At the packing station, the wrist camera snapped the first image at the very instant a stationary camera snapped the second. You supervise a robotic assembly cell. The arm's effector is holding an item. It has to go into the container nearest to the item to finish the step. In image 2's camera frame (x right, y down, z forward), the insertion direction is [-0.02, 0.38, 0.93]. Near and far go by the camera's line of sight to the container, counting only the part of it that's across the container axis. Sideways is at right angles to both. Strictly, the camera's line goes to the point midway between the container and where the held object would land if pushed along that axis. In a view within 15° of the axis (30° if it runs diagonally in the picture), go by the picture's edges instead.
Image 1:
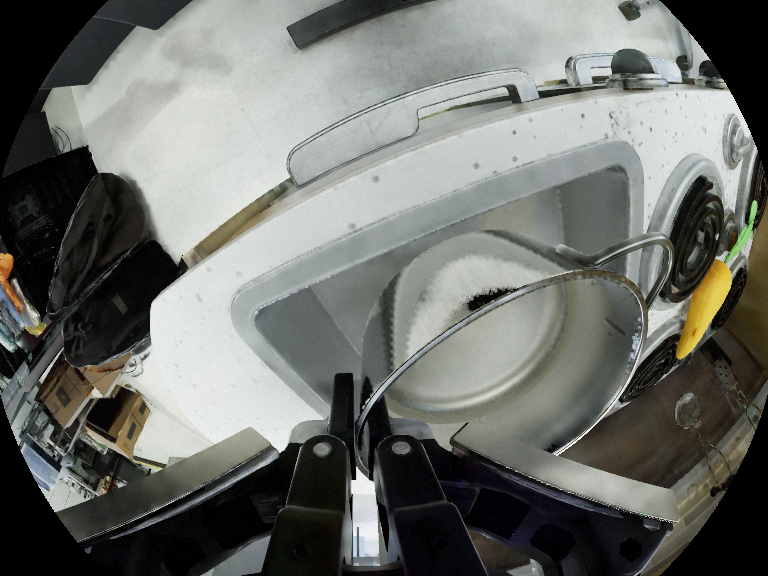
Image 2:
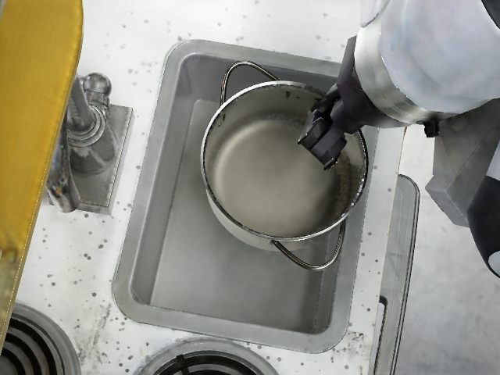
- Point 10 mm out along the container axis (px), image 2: [252, 182]
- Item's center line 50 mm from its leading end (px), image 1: [512, 405]
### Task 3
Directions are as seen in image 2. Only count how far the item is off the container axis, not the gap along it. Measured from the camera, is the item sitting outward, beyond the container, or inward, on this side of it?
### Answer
Outward
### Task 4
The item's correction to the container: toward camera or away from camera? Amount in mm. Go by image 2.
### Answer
Toward camera, 2.7 mm.
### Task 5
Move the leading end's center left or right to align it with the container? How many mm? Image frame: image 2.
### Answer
Left, 20.1 mm
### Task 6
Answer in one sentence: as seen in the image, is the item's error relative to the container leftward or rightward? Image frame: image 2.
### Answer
Its error is rightward.
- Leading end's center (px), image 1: [472, 333]
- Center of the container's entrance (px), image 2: [252, 187]
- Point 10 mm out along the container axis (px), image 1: [488, 357]
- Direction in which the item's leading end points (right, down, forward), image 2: [-0.06, 0.29, 0.95]
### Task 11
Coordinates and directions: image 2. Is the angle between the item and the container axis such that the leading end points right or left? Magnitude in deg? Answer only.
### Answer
Left, 3°
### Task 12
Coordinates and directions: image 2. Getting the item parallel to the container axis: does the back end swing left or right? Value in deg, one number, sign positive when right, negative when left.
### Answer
-3
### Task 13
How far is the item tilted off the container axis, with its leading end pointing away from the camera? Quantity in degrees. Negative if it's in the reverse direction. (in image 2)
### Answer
5
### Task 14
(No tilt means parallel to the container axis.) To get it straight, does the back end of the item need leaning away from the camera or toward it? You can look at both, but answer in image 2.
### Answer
Away from the camera
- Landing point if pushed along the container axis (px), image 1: [469, 326]
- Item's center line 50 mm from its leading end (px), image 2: [283, 163]
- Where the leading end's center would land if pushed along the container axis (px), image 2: [277, 186]
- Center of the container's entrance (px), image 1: [483, 345]
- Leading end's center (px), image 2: [277, 183]
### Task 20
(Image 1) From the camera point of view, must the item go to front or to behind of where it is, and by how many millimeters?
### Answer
To behind, 20.1 mm
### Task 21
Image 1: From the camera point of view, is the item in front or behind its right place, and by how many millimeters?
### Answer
In front, 20.1 mm
